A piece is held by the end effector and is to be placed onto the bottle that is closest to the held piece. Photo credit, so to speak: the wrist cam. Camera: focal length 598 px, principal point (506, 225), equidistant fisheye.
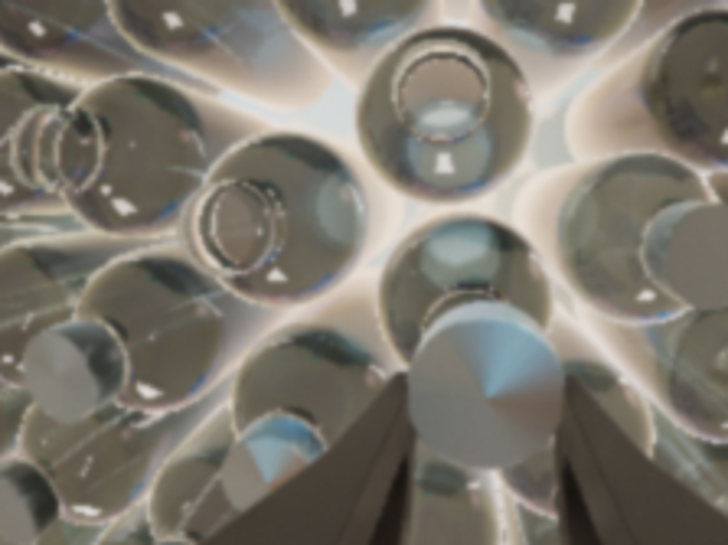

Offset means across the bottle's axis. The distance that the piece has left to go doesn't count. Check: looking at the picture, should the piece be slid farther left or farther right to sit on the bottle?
Farther left
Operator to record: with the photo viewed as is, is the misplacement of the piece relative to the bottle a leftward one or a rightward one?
Rightward
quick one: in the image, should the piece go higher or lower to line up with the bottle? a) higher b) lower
b
